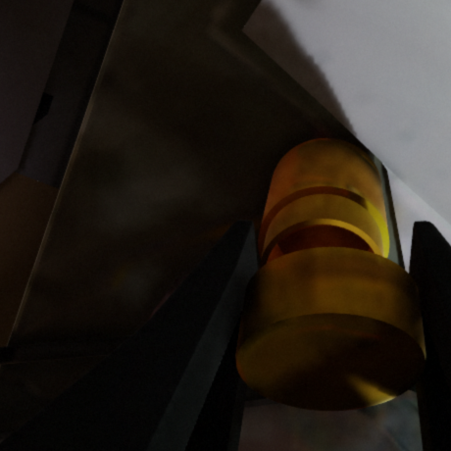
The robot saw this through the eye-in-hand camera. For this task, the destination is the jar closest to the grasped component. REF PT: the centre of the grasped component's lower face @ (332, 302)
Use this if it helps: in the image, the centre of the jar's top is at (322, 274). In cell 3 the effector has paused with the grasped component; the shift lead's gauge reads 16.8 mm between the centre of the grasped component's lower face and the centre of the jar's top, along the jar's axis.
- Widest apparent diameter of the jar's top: 127 px
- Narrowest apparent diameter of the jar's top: 108 px
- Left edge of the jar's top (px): (258, 273)
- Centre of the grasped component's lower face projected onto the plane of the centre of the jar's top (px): (333, 244)
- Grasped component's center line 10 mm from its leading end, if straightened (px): (331, 345)
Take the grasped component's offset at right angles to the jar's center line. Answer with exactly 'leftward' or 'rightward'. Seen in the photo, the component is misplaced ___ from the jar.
rightward
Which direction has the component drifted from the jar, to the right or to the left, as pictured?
It has drifted to the right.
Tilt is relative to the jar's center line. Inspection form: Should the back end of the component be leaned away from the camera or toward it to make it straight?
The back end should be leaned 20° toward the camera.
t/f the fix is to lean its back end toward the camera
true
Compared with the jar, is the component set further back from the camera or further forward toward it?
Further forward
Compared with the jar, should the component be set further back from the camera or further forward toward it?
Further back
